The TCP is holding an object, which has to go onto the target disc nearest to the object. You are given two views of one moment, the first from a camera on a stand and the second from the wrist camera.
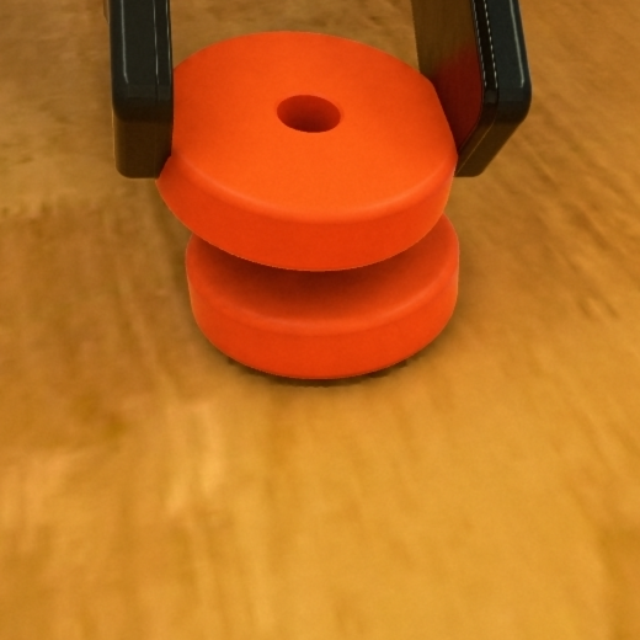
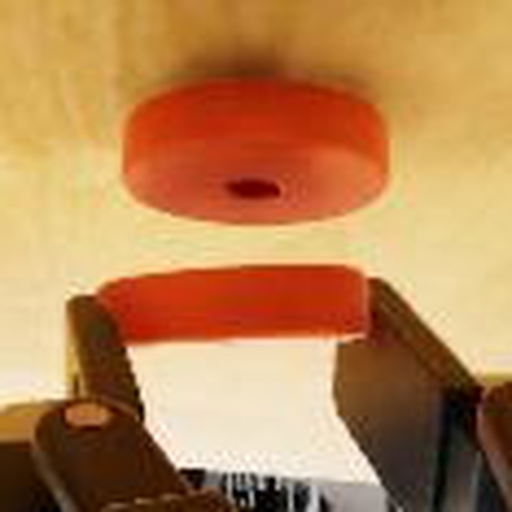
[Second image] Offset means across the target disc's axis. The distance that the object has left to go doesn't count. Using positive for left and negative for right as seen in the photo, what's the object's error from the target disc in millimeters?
+3 mm
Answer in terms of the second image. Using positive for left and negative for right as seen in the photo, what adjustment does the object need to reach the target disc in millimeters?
-3 mm
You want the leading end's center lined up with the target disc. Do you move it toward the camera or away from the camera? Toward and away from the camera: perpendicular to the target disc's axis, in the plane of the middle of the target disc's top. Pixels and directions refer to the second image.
toward
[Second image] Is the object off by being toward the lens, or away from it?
Away from the lens, 2 mm.
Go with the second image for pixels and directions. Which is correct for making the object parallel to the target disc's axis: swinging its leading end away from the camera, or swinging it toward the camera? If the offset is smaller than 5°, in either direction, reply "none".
away
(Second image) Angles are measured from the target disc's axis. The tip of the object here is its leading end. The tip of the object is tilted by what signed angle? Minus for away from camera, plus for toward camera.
+10.1°
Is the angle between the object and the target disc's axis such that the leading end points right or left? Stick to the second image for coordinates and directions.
left
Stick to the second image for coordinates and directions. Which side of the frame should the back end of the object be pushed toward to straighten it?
Left
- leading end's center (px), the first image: (301, 172)
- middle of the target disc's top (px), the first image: (321, 239)
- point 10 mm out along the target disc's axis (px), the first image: (318, 176)
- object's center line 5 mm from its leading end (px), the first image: (305, 141)
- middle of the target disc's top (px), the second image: (251, 190)
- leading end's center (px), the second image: (227, 277)
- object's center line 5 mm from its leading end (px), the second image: (230, 312)
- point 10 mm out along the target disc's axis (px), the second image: (250, 256)
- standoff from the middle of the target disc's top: 13 mm
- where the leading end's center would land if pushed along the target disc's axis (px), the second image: (230, 194)
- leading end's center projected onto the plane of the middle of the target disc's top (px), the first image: (306, 252)
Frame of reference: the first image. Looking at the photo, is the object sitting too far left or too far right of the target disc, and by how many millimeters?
Too far left, 2 mm
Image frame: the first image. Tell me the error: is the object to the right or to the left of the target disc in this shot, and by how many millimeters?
To the left, 2 millimeters
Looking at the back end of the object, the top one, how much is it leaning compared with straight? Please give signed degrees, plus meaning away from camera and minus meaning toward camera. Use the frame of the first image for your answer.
-7.9°
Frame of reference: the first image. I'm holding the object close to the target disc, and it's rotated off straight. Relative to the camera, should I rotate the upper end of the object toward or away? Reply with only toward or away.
away
